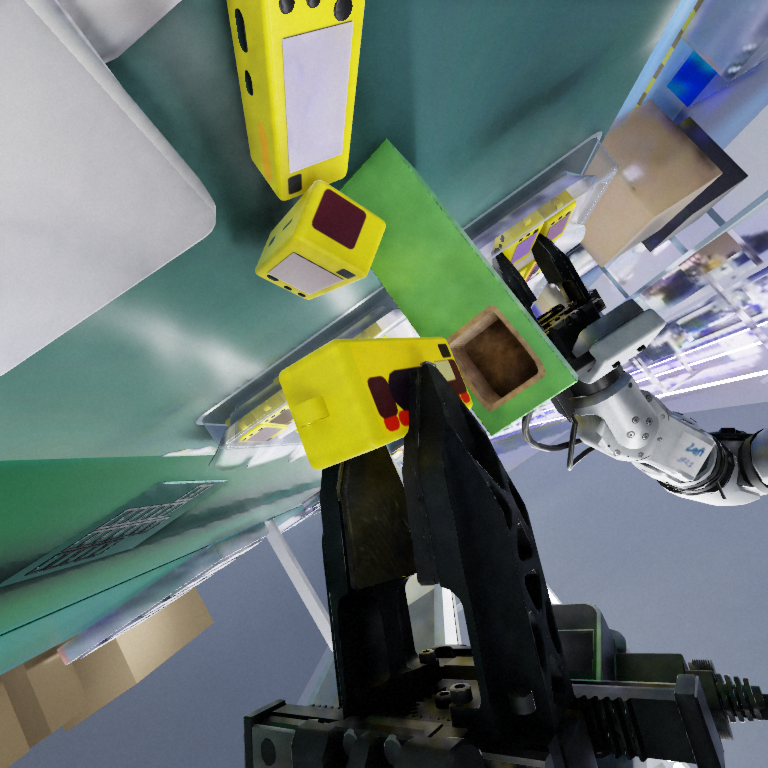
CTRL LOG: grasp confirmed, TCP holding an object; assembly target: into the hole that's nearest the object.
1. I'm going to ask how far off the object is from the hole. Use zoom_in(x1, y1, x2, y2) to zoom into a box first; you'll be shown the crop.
zoom_in(240, 110, 630, 500)
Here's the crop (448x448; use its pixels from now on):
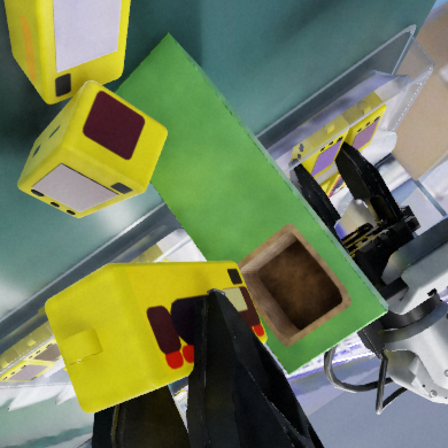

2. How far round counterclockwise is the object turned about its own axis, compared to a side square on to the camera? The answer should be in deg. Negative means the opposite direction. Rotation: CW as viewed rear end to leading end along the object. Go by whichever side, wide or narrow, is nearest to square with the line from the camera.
+10

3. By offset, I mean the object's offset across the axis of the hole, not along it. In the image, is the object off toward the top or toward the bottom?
Bottom

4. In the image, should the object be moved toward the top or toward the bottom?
Top

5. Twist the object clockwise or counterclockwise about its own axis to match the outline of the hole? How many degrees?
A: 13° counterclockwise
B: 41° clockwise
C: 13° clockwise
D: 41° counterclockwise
A

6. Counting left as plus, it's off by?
15 mm

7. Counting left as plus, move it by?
-15 mm

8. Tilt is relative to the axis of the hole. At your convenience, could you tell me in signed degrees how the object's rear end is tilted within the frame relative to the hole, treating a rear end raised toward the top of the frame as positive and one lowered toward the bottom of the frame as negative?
-2°

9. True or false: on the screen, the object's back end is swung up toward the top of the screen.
False

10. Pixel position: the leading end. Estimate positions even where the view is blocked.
[225, 312]

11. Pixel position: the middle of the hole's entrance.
[288, 285]

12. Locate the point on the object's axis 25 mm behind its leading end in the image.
[183, 321]

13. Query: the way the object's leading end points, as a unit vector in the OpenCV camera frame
[0.53, -0.10, 0.84]

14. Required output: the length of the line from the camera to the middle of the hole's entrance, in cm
16.4 cm

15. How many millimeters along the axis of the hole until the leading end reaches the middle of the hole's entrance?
Can't tell exactly when looking along the axis: roughly 17 to 34 mm. A look from the side would help.

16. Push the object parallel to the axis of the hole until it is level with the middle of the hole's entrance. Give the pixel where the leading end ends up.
[244, 307]
